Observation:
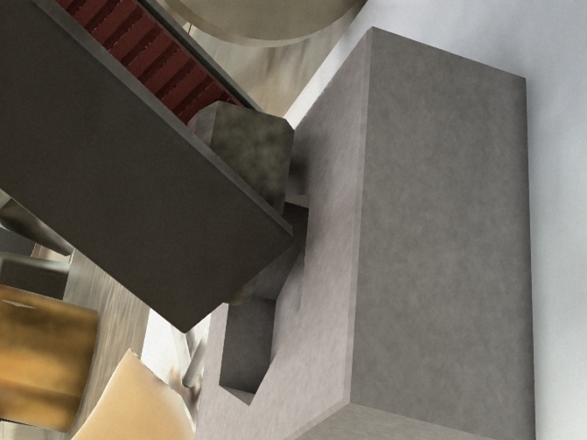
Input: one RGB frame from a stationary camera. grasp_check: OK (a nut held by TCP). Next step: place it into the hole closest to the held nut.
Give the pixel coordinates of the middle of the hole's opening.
(261, 296)
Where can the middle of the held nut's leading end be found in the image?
(262, 217)
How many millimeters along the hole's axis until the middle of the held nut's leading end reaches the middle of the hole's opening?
3 mm
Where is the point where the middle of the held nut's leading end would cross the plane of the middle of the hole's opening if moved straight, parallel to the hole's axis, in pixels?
(279, 222)
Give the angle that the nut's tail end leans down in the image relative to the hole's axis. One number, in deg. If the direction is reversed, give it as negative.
1
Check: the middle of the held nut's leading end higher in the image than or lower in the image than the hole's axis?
Higher
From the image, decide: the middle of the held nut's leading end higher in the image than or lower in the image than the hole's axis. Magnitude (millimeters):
Higher, 13 mm
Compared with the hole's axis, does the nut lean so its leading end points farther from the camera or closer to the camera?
Closer
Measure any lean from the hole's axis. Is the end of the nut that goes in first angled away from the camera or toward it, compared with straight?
toward
